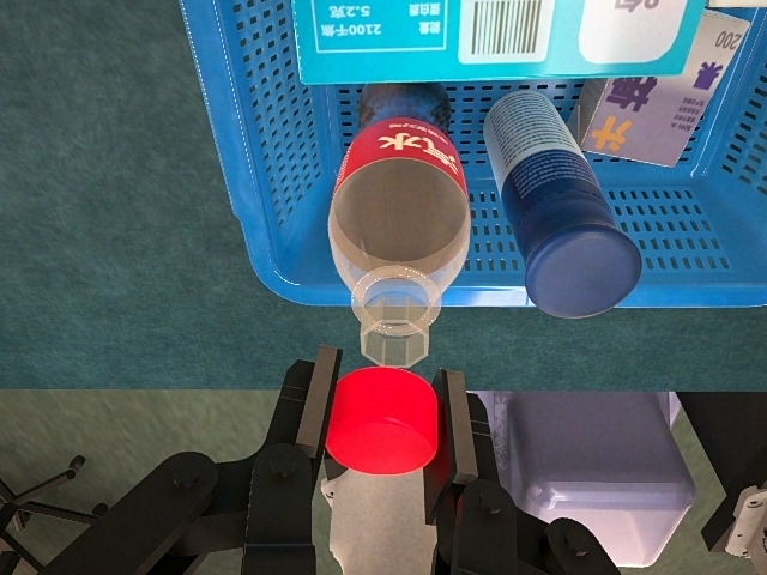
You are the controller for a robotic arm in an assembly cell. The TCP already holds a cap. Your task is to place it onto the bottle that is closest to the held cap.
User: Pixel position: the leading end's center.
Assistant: (384, 396)

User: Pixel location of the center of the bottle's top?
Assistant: (394, 344)

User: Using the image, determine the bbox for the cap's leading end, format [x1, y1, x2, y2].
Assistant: [332, 363, 436, 425]

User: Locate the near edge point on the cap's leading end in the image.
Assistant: (385, 364)

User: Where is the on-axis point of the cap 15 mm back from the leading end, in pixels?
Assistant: (381, 444)

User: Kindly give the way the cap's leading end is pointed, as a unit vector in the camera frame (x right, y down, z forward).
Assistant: [0.06, -0.68, 0.73]

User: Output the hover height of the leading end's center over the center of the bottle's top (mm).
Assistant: 27.3 mm

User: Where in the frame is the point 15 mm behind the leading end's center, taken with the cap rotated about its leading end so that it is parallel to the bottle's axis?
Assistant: (381, 442)

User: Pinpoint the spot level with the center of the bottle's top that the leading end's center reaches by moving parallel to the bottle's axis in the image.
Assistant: (388, 329)

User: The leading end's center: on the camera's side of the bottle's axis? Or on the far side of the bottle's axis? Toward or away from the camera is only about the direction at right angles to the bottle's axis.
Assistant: Camera's side

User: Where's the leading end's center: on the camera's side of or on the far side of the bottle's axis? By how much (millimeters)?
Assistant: Camera's side, 6.8 mm

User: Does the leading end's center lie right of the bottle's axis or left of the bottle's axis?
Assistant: Left

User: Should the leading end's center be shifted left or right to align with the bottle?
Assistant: Right

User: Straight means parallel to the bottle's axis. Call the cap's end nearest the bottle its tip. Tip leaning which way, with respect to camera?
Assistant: Toward the camera.

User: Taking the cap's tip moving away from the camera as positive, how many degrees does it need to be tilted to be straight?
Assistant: 4.1°
